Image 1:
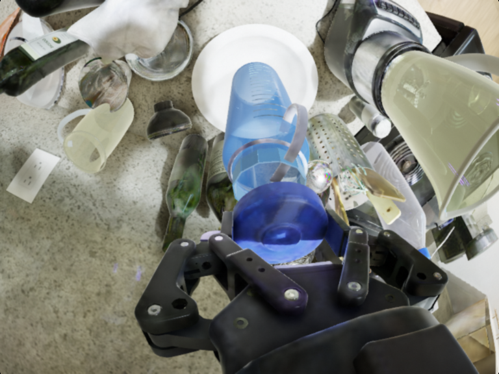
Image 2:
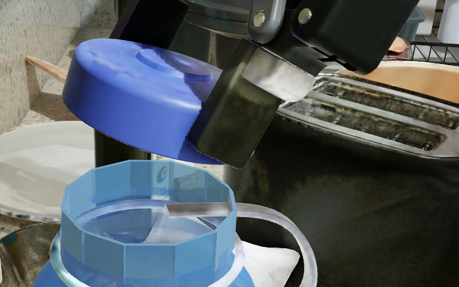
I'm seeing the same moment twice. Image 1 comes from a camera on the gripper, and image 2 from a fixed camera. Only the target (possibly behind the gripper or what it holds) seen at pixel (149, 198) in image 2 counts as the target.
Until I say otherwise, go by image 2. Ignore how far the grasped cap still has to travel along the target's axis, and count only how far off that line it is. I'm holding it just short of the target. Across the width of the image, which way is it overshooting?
To the right.
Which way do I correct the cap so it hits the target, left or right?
left
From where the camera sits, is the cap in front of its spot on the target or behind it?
in front
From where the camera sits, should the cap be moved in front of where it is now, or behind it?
behind
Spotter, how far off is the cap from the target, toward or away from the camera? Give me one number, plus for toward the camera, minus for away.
+2.7 mm
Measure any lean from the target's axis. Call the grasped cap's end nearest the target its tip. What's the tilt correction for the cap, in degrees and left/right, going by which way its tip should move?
13° right
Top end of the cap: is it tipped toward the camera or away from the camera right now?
away
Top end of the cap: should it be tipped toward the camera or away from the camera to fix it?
toward
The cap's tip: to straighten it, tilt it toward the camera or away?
Away, by 6°.
